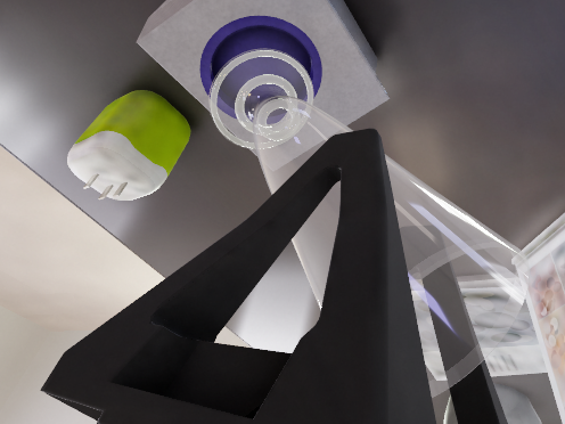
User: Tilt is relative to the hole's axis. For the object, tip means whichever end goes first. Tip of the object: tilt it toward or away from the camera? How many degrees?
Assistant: Toward, 8.2°
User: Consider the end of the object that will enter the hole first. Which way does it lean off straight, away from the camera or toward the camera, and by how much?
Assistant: Away from the camera, 8.2°
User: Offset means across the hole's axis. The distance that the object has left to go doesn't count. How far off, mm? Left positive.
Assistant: 1.1 mm
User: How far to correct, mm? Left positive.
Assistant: -1.1 mm
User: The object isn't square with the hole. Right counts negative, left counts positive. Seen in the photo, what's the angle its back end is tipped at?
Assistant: -13.9°
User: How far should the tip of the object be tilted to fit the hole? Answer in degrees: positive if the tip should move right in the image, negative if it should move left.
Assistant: +13.9°
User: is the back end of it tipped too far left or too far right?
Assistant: right
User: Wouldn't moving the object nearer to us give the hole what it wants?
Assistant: Yes
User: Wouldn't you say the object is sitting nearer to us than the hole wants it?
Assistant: No
